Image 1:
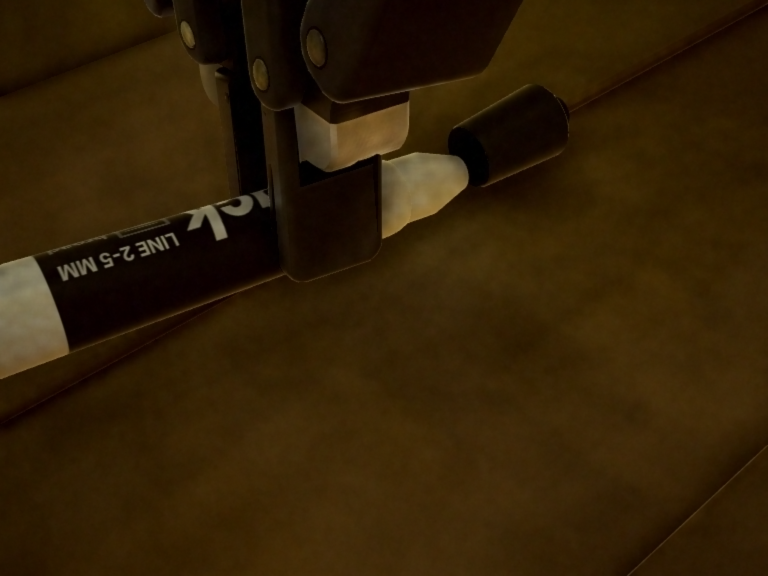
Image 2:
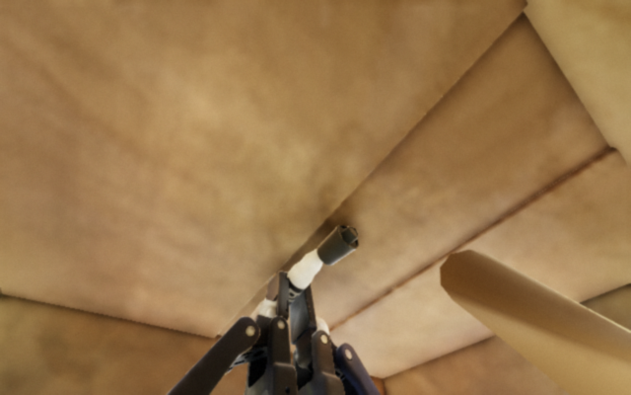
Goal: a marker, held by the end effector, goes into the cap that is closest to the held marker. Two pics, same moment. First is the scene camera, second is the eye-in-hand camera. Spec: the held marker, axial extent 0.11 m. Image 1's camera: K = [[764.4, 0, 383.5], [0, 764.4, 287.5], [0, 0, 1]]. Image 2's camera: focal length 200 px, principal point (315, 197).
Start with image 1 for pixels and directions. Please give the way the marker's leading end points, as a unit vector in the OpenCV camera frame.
[0.82, -0.32, 0.47]
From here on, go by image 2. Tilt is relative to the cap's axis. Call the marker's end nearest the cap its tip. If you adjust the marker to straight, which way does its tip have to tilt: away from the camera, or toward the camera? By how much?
Toward the camera, 7.0 degrees
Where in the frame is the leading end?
(321, 252)
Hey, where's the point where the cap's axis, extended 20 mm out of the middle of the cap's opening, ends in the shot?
(308, 270)
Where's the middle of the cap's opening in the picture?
(325, 255)
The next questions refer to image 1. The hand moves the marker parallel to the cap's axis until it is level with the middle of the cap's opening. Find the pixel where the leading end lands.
(466, 168)
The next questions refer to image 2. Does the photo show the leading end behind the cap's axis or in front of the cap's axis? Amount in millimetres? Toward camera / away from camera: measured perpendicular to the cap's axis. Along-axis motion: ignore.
1.8 mm behind
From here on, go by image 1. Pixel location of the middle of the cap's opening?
(468, 156)
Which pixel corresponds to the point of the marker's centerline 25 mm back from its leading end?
(368, 201)
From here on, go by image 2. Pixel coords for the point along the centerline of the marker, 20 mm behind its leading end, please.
(304, 271)
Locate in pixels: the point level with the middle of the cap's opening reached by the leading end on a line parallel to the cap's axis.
(323, 250)
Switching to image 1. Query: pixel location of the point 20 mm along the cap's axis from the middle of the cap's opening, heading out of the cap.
(398, 192)
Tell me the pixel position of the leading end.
(457, 172)
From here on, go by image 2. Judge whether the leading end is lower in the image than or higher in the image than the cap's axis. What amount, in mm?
3.3 mm higher
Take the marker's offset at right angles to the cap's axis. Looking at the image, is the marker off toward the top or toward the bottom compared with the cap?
It's off toward the top of the image.
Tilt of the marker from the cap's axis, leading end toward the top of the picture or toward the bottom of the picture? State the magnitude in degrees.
6.7 deg up
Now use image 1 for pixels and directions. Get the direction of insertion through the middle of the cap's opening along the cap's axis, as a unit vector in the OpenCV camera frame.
[0.81, -0.45, 0.36]
